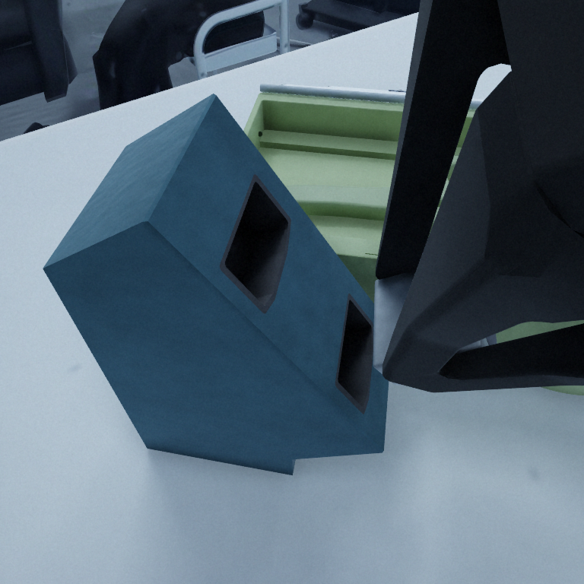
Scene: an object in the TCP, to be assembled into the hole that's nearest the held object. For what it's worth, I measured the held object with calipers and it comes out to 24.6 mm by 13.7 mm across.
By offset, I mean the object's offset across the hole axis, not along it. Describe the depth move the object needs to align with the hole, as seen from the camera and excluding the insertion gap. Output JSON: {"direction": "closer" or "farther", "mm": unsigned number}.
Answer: {"direction": "closer", "mm": 1.5}

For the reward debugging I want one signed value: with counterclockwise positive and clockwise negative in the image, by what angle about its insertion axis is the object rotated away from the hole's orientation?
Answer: 8.7°

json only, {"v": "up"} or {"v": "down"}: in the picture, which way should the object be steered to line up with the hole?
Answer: {"v": "down"}

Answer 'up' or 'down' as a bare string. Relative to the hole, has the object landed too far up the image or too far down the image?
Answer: up
